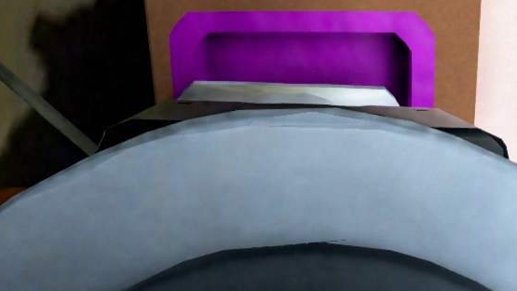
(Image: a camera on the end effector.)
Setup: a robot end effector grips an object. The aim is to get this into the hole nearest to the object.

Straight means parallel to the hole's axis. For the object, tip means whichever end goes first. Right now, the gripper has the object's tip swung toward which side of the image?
Left

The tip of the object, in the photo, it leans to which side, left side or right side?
left

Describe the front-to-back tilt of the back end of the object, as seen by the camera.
Leaning toward the camera

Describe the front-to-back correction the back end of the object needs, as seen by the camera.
Leaning away from the camera

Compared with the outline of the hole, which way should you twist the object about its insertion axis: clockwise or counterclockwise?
Twist it counterclockwise.

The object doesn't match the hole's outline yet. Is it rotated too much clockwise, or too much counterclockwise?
It's rotated too much clockwise.

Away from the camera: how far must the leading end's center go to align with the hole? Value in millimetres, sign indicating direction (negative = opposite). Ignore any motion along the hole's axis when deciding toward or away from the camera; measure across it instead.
-9

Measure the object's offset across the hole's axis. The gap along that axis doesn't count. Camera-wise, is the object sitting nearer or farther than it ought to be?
farther

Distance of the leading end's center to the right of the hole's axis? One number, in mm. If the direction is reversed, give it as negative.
-2

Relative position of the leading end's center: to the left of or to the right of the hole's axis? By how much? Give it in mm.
2 mm left

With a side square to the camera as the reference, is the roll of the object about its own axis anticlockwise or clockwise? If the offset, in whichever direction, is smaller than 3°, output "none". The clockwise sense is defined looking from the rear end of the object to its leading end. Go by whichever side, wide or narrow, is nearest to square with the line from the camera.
none

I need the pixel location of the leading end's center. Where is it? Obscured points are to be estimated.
x=287, y=174

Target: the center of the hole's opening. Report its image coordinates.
x=304, y=126

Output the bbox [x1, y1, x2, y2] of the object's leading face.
[175, 77, 401, 260]

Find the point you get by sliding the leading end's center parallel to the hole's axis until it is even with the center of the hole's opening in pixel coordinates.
x=291, y=154

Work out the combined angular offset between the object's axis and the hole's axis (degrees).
4
